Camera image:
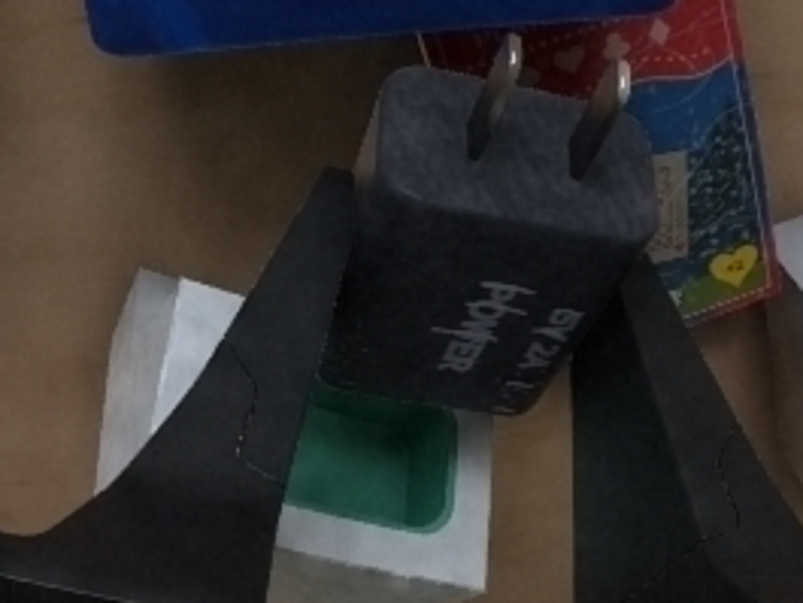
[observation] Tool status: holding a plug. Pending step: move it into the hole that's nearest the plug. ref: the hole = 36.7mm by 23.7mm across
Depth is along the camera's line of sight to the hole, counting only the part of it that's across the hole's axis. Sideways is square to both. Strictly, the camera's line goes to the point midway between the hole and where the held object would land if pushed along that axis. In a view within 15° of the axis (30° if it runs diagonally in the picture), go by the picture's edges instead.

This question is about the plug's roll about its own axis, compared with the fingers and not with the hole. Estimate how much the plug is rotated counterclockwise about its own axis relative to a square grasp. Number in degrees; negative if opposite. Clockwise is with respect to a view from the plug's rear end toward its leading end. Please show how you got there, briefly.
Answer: Across its leading end, its midline runs from (309, 324) to (536, 361)
Square in the fingers, that would run from (309, 322) to (536, 363)
So it's rolled about 1° counterclockwise
Answer: 1

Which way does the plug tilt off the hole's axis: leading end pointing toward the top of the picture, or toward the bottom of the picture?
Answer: Down

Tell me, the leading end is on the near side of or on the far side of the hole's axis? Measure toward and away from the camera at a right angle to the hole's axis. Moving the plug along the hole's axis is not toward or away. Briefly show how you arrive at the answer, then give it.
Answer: Leading end at (424, 344), hole at (347, 442)
Gap along the axis ≈ 23.8 mm
Pushed straight in, it lands at (361, 397)
Its miss has a component of 39.7 px to the far side
Scale that way ≈ 5.24 px/mm
Offset = 39.7 / 5.24 = 7.6 mm
Answer: Far side

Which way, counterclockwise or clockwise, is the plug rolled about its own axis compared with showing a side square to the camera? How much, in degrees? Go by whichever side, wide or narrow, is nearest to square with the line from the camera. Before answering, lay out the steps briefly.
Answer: Across its leading end, its midline runs from (309, 324) to (536, 361)
Square to the camera, that would run from (320, 289) to (529, 396)
So it's rolled about 21° counterclockwise
Answer: 21° counterclockwise

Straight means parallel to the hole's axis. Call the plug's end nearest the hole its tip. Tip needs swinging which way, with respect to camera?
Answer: Toward the camera.

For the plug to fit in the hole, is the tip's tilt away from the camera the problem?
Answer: Yes

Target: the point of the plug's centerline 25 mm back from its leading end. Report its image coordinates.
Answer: (474, 248)

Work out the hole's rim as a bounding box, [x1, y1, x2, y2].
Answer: [235, 356, 450, 526]

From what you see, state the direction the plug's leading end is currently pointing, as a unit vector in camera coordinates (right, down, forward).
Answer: [-0.27, 0.65, 0.71]

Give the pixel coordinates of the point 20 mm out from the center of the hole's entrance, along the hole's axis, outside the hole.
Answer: (399, 401)

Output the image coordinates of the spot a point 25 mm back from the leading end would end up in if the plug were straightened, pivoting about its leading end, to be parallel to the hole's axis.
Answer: (508, 272)
